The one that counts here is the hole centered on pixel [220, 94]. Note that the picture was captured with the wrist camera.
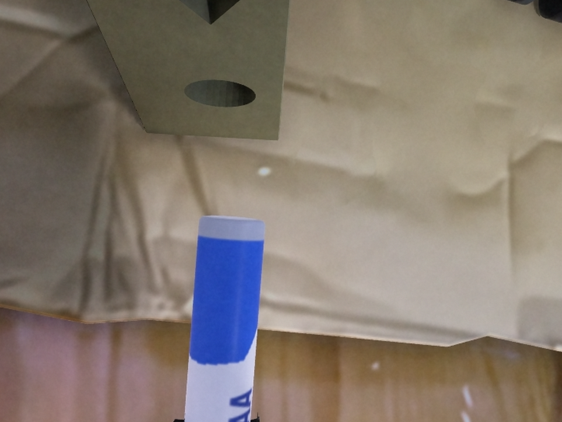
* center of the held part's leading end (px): (232, 217)
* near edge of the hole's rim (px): (220, 80)
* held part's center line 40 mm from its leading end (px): (218, 400)
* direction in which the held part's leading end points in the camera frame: [0.08, -1.00, -0.03]
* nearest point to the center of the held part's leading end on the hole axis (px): (209, 231)
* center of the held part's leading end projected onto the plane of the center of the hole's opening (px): (242, 67)
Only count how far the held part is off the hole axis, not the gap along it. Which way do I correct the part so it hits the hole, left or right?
left
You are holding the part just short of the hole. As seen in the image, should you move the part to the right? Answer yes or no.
No
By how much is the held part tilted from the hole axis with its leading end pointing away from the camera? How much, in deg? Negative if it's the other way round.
-15
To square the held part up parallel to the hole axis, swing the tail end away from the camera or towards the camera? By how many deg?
towards, 15 deg
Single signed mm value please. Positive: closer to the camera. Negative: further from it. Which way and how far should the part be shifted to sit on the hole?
-17.1
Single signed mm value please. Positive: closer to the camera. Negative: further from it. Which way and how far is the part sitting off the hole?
17.1
